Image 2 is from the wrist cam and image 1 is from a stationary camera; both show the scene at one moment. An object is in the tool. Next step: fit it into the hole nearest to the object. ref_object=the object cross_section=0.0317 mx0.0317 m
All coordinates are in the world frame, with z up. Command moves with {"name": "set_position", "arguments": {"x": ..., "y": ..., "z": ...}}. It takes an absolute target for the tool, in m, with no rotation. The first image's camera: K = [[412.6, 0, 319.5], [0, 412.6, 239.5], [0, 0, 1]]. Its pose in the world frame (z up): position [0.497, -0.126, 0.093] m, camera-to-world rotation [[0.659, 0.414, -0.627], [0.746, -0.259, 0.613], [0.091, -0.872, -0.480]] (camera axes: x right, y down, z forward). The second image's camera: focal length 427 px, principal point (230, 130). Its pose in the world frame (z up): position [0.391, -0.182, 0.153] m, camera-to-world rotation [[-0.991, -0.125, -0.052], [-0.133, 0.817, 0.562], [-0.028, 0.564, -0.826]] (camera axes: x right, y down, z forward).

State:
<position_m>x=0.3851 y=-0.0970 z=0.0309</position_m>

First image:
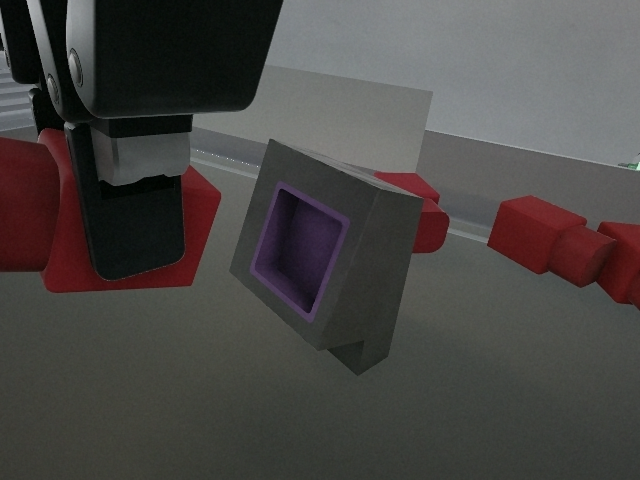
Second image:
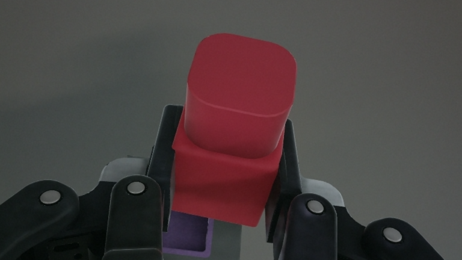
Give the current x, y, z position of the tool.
x=0.3851 y=-0.0970 z=0.0309
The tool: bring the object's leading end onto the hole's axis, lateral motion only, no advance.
{"name": "set_position", "arguments": {"x": 0.4035, "y": -0.0974, "z": 0.0297}}
